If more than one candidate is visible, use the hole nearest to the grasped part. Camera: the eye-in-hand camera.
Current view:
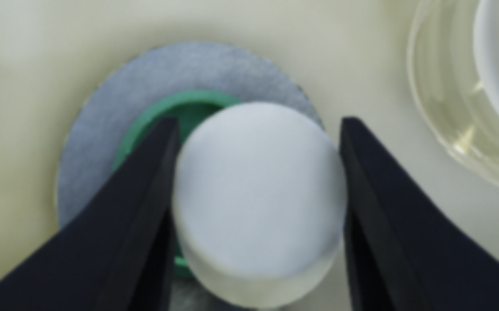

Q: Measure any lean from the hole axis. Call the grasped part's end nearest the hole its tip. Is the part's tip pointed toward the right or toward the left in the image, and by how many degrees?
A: Toward the right, 9°

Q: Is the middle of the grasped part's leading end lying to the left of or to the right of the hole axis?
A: right

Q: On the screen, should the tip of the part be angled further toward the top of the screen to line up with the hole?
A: Yes

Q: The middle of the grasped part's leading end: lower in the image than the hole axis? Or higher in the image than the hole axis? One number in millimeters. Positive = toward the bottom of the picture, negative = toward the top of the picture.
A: 5.5

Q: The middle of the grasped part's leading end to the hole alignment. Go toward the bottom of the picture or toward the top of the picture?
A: up
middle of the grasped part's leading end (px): [259, 213]
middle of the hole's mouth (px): [199, 178]
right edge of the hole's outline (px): [275, 178]
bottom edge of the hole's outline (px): [197, 266]
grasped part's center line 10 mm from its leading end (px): [258, 192]
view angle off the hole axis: 5 degrees

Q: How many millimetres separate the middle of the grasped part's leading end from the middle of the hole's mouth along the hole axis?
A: Hard to tell from nearly end-on: probably 10 to 25 mm. A look from the side would settle it.
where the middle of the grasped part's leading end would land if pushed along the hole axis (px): [246, 206]
